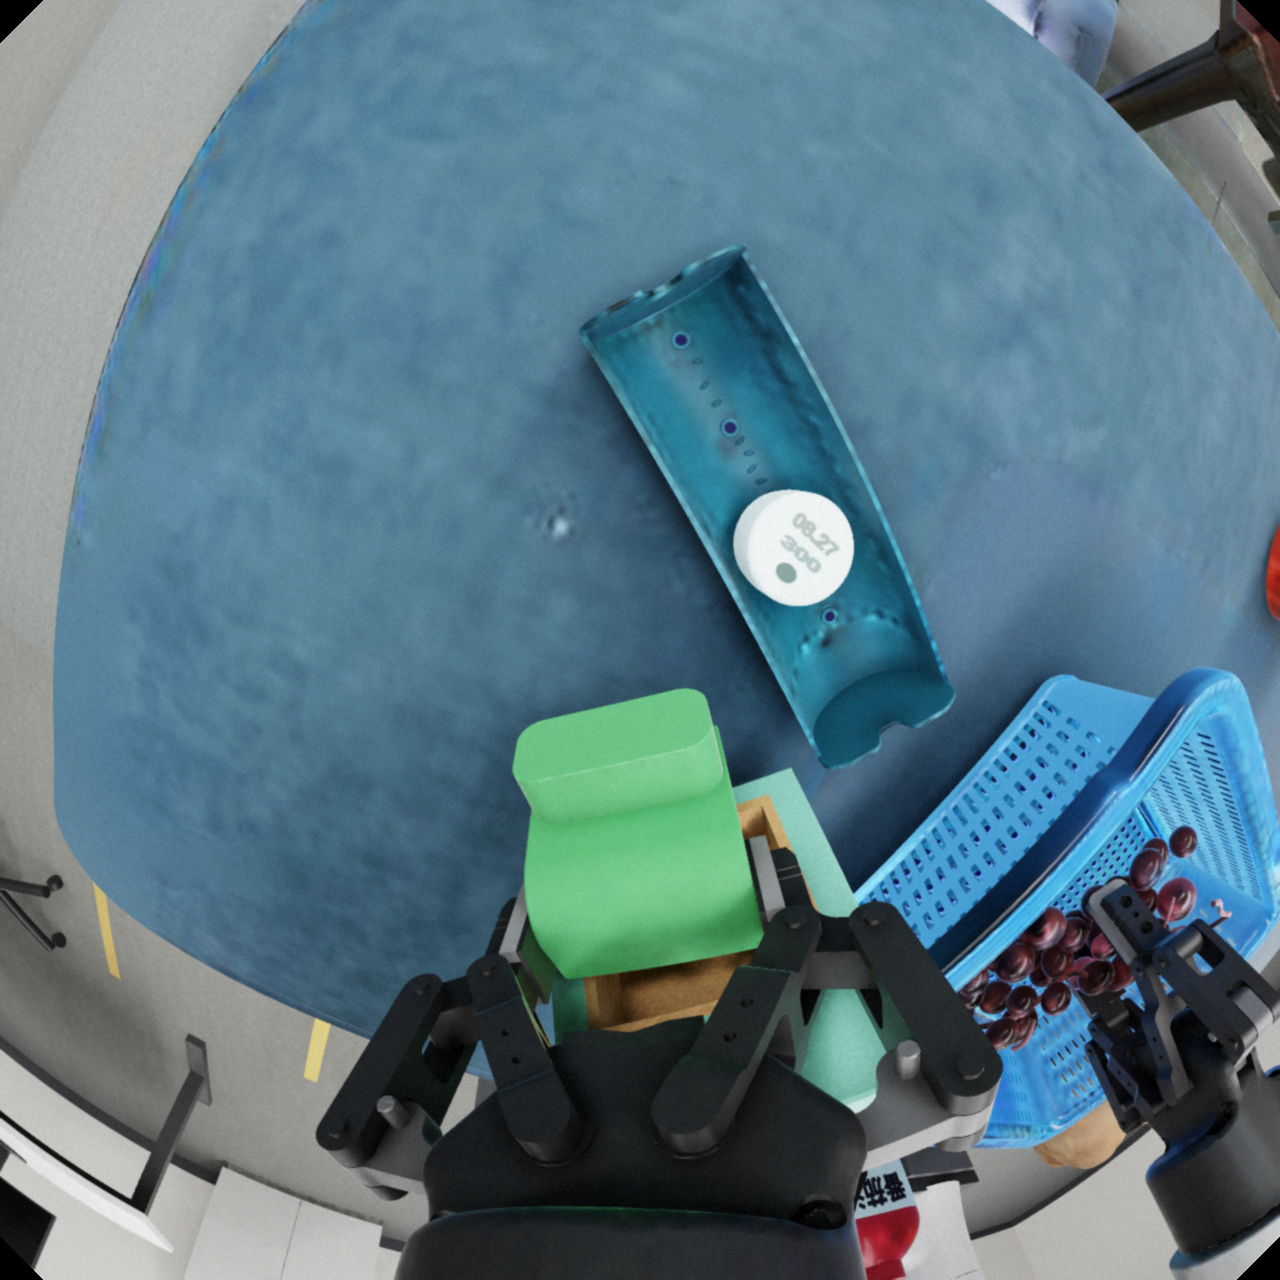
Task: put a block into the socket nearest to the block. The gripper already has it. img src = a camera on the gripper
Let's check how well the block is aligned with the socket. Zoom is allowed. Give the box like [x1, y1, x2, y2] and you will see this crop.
[460, 700, 940, 1180]
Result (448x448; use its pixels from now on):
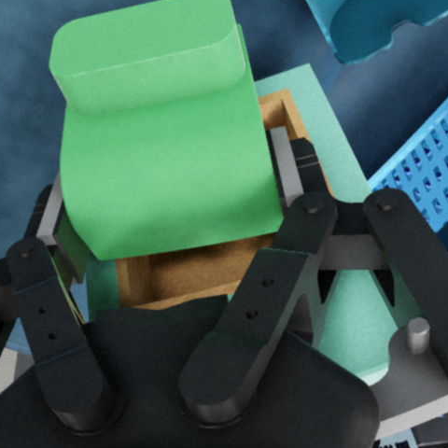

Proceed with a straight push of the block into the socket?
Not yet. Roll the block 6° anticlockwise, as seen from its back end. Move the block 6.4 mm to the right and 14.1 mm toward the viewer. Then guide it straight in.
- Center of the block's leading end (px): (183, 172)
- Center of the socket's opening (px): (215, 196)
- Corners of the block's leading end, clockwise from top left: (104, 123), (256, 92), (285, 229), (98, 260)
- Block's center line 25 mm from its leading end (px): (166, 130)
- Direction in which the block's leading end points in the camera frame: [0.25, 0.82, 0.51]
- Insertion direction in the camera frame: [0.28, 0.81, 0.51]
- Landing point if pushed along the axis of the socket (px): (184, 174)
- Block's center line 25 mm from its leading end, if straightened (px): (164, 131)
